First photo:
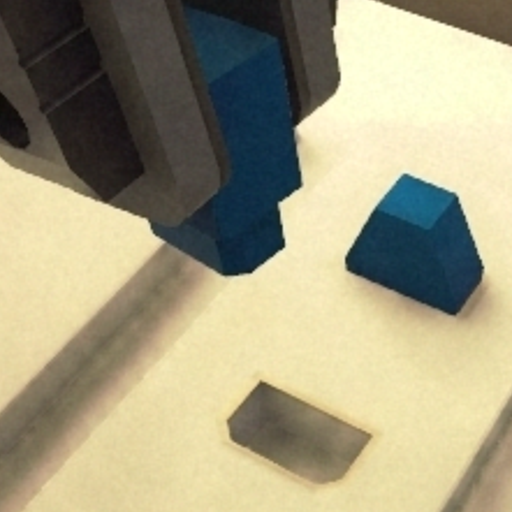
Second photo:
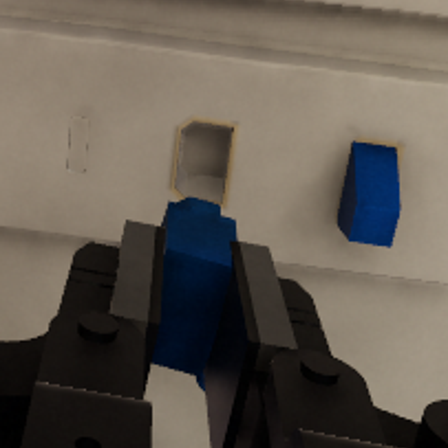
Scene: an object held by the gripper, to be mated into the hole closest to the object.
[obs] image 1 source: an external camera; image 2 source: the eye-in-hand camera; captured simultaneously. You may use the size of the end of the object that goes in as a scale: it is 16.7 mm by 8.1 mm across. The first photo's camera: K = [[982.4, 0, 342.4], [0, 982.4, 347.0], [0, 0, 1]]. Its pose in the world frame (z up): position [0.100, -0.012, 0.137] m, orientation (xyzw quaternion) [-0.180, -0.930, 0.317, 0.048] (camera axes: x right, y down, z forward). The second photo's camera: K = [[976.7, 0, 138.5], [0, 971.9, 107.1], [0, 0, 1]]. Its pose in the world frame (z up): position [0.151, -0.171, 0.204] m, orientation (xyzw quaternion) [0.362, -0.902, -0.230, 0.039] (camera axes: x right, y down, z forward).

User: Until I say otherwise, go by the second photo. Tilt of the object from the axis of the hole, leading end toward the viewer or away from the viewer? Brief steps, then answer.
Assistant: If it were straight, the object would be seen about 34° from end-on
It's seen about 28° from end-on
Its back end leans 34 - 28 = 6° toward the viewer, so its leading end points away from the viewer
Answer: Away
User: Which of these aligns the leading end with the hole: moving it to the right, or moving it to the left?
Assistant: Right
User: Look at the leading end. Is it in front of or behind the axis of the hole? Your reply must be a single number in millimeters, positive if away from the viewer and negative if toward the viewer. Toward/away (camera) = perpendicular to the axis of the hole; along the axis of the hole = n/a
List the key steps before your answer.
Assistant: The second photo: leading end at [185, 237], hole at [202, 163]
The first photo: leading end at [212, 237], hole at [295, 434]
Let g be the gap along the axis, d the offset away from the second photo's camera, and s the offset to the right in the second photo
s ≈ -2.0 mm
In the second photo it looks 13.9 mm out along the axis: 0.5 g + 0.87 d + 0.01 s = 13.9
In the first photo it looks 23.8 mm out along the axis: 0.54 g - 0.5 d + 0.68 s = 23.8
Solving: g = 40.1 mm, d = -7.0 mm
Answer: -7.0
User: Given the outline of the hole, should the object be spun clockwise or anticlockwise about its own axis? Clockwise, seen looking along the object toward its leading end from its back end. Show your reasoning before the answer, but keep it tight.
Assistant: Across its leading end, its midline runs from [165, 232] to [206, 243]
Matched to the hole, that would run from [164, 235] to [207, 240]
So it's rolled about 11° clockwise
Answer: Anticlockwise
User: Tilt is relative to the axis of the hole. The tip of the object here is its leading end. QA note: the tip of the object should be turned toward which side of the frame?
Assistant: Right
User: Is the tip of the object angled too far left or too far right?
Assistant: Too far left
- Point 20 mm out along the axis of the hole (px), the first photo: [285, 352]
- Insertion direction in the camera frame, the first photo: [0.02, 0.61, 0.79]
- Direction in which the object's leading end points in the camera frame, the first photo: [0.10, 0.67, 0.73]
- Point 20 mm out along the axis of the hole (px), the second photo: [198, 211]
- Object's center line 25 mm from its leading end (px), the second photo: [185, 311]
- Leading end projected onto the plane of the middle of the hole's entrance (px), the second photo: [195, 135]
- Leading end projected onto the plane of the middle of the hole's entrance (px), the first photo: [247, 425]
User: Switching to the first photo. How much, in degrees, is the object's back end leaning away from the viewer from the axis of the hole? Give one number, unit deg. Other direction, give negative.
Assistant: 6
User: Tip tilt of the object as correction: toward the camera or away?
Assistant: As correction, the tip should be tilted 6° away from the camera.
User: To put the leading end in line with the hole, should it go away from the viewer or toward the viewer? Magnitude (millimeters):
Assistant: Toward, 2.8 mm
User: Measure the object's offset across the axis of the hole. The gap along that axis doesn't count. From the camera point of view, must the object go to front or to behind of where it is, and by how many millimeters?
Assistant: To front, 2.8 mm
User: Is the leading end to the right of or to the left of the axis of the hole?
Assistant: Left
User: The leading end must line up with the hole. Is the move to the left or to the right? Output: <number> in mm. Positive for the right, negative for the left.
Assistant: 6.7
